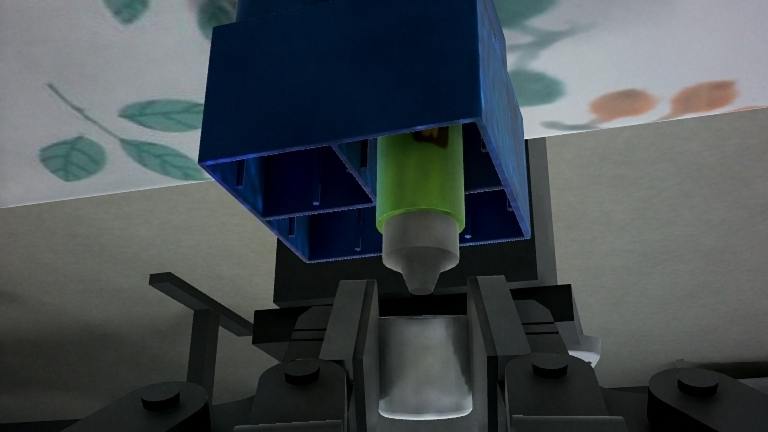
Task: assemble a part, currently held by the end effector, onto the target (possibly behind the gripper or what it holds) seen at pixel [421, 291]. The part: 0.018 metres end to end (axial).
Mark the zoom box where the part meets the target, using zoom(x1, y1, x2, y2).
zoom(260, 202, 490, 432)
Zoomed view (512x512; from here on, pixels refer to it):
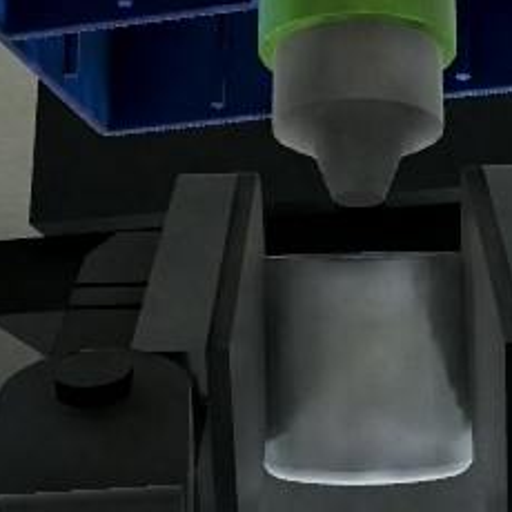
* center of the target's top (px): (358,199)
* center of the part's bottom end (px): (361,254)
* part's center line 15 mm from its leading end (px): (366,431)
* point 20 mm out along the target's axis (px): (361,428)
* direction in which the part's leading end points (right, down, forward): [-0.03, -0.99, 0.10]
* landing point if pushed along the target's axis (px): (360,199)
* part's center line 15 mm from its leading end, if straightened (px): (363,428)
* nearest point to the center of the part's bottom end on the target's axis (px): (359,254)
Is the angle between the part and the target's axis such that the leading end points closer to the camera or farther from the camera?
closer
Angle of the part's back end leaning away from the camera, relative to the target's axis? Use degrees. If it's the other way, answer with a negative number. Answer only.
18
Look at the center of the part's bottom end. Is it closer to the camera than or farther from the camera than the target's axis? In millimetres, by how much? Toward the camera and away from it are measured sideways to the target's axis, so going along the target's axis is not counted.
farther, 0.1 mm
